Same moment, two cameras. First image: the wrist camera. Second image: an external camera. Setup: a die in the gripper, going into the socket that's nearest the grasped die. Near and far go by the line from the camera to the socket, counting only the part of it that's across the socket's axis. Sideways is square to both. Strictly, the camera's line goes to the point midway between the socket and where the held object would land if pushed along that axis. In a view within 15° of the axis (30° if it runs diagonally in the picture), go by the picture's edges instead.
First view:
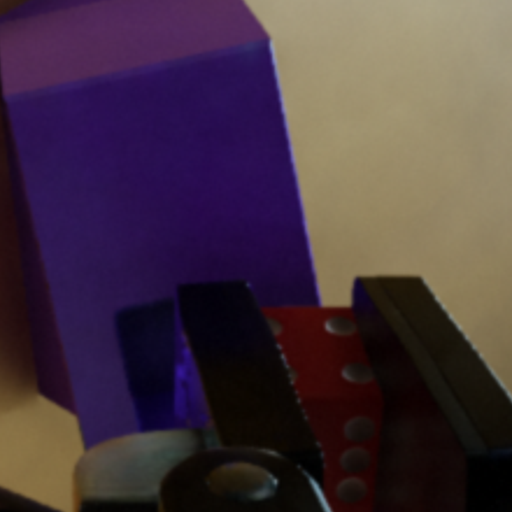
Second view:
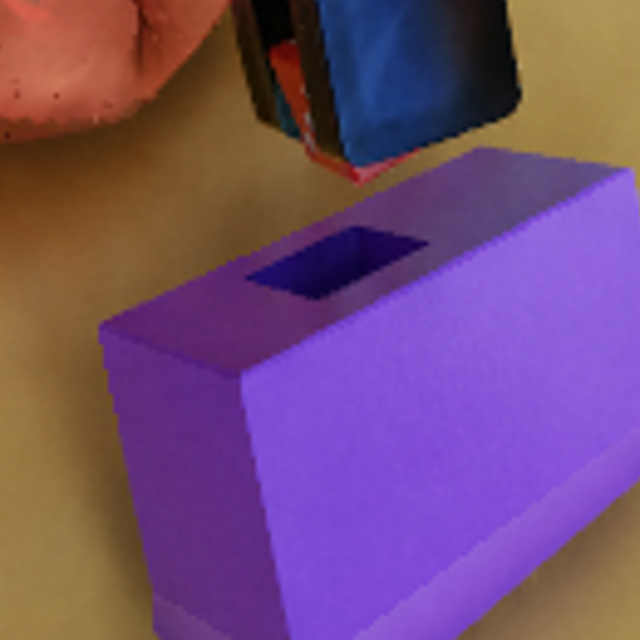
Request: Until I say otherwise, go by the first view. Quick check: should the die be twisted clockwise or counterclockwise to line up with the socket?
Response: counterclockwise
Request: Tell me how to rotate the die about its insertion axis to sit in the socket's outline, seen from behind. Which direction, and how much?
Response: Counterclockwise, 12.9 degrees
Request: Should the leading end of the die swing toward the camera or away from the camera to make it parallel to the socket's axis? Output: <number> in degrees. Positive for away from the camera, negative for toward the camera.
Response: 11.2
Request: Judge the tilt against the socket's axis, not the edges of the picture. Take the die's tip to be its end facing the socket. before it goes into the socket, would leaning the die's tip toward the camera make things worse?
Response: yes
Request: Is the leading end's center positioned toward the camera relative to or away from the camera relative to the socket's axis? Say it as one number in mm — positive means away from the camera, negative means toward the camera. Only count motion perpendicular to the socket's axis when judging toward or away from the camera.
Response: -3
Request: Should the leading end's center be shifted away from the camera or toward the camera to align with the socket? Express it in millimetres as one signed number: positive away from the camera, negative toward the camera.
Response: 3
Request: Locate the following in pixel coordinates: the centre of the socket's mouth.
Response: (194, 359)
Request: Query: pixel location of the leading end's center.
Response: (286, 363)
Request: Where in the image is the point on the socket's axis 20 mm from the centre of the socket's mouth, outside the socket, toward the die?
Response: (222, 449)
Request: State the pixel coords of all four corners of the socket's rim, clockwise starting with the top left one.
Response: (111, 310), (250, 280), (276, 407), (139, 436)
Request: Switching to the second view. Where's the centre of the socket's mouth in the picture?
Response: (337, 260)
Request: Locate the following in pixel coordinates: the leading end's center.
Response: (391, 141)
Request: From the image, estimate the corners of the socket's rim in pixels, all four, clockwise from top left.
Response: (240, 278), (353, 224), (432, 242), (318, 301)
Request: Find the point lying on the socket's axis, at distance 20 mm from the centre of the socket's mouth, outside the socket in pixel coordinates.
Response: (305, 93)
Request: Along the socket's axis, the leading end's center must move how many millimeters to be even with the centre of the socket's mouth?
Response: 14 mm
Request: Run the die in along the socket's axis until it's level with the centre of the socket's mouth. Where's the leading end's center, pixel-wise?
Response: (412, 255)
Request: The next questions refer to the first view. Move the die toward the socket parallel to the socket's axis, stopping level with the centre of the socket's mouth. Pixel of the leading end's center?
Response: (262, 308)
